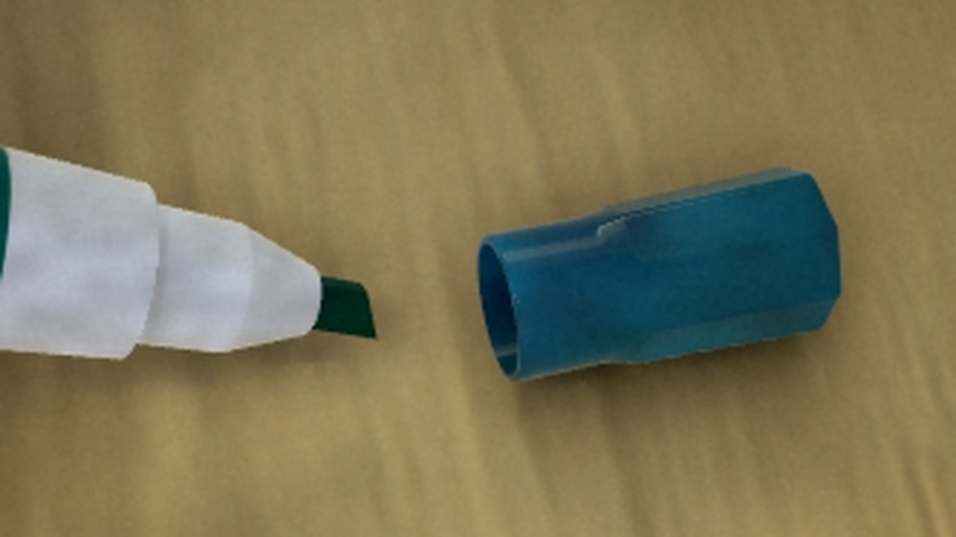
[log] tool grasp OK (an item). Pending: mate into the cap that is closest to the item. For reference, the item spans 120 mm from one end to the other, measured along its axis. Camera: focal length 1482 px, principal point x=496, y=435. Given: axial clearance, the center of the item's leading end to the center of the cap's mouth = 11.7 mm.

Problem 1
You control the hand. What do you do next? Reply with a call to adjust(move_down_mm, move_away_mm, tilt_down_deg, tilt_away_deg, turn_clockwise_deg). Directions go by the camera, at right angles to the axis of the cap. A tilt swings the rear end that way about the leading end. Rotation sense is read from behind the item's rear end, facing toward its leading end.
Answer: adjust(1.2, -1.1, 19, 18, 0)

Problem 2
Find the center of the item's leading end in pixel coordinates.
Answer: x=377, y=321

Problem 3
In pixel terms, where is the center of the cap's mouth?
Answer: x=498, y=309

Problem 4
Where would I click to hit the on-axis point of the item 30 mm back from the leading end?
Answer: x=66, y=270

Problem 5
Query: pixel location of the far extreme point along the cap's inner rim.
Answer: x=483, y=312

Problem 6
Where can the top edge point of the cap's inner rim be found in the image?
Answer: x=484, y=243

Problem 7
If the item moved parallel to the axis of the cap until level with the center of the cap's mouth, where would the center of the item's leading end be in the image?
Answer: x=493, y=298

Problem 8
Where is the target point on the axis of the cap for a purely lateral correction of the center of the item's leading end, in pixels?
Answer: x=381, y=333
